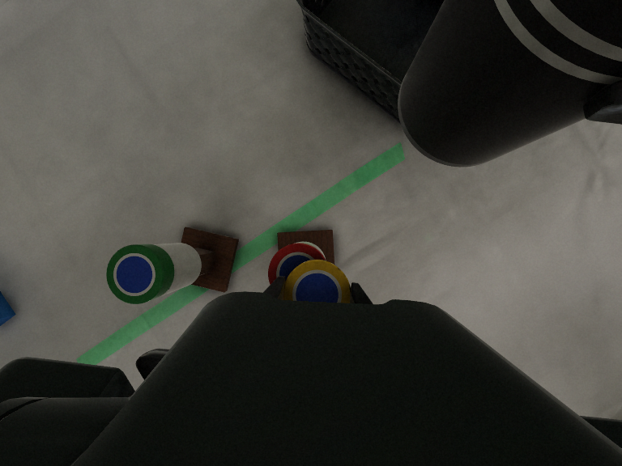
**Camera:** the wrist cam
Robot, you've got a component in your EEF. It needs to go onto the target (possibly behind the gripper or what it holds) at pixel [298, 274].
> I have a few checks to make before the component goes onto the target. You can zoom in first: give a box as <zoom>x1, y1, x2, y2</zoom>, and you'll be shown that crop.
<zoom>250, 210, 400, 360</zoom>
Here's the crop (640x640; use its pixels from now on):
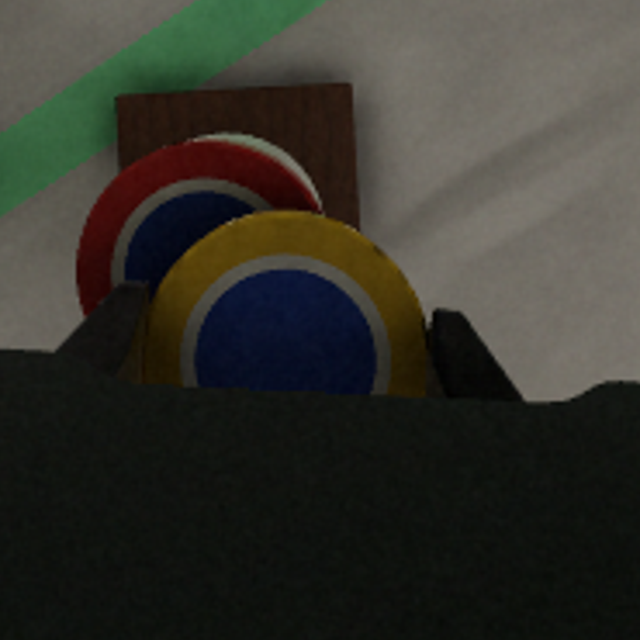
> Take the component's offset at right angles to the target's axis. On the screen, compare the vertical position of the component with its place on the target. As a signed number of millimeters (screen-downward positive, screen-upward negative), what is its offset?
+10.2 mm
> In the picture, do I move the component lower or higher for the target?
Move it higher in the picture.
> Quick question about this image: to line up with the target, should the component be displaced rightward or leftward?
It should be displaced leftward.
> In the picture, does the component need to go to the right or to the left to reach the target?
It needs to go to the left.
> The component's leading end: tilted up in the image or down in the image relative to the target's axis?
down
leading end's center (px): [285, 345]
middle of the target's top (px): [205, 272]
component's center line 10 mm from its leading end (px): [285, 356]
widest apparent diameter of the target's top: 264 px
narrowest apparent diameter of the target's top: 257 px
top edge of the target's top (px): [205, 140]
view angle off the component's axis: 9°
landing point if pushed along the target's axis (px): [285, 339]
